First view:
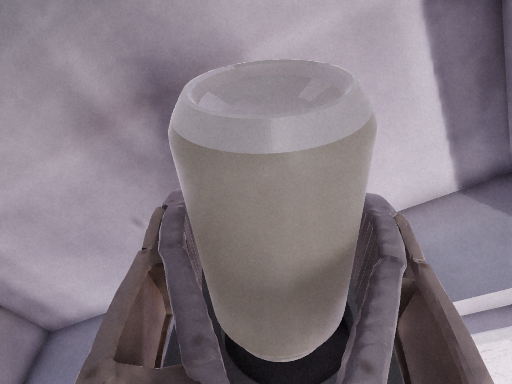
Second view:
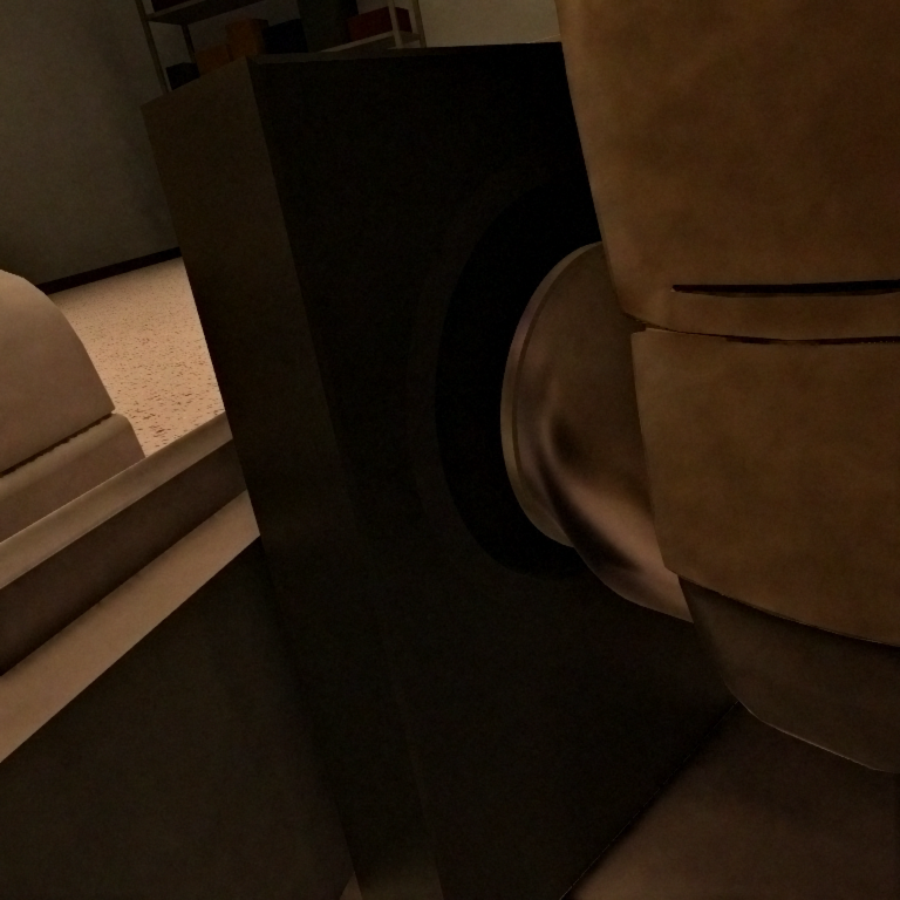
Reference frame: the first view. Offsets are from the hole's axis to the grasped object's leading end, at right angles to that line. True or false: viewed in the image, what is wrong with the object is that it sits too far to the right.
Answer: False

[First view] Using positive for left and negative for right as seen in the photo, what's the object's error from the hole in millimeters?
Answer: +3.6 mm

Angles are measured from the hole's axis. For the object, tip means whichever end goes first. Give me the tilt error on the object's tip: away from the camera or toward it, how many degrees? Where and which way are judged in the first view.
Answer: Toward the camera, 2°

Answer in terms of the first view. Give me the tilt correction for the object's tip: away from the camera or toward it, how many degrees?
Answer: Away from the camera, 2°

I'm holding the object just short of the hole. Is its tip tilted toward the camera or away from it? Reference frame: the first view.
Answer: Toward the camera.

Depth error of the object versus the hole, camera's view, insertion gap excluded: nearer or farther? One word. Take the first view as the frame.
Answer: farther

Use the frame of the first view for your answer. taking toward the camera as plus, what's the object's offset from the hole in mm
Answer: -3.2 mm

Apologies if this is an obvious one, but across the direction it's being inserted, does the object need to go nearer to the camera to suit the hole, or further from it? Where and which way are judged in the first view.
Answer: nearer
